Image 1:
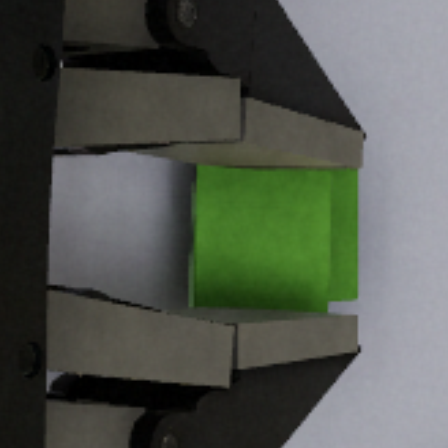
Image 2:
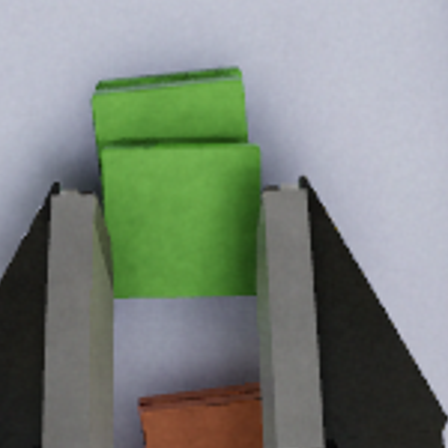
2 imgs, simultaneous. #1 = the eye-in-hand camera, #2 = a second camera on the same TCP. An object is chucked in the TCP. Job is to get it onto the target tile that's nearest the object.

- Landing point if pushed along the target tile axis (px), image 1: (250, 237)
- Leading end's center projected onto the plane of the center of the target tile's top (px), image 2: (181, 208)
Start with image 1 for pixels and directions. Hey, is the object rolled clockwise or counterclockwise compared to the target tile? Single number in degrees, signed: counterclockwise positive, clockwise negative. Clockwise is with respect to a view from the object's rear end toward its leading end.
-4
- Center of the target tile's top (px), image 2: (174, 161)
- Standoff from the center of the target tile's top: 6 mm
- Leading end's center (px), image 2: (183, 219)
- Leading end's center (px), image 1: (258, 239)
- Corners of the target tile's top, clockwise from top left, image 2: (88, 95), (244, 78), (255, 223), (108, 239)
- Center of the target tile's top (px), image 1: (294, 234)
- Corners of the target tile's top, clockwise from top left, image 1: (227, 162), (359, 163), (359, 300), (228, 308)
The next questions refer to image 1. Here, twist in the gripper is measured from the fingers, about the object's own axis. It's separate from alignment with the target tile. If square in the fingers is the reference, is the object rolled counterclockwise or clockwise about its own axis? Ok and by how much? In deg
0°
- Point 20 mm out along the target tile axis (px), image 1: (331, 242)
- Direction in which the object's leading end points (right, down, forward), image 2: [-0.03, -0.16, 0.99]
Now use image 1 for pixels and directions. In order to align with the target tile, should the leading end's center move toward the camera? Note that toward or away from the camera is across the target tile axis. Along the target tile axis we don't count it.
No
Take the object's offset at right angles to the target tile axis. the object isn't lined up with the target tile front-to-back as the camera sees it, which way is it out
forward, toward the camera
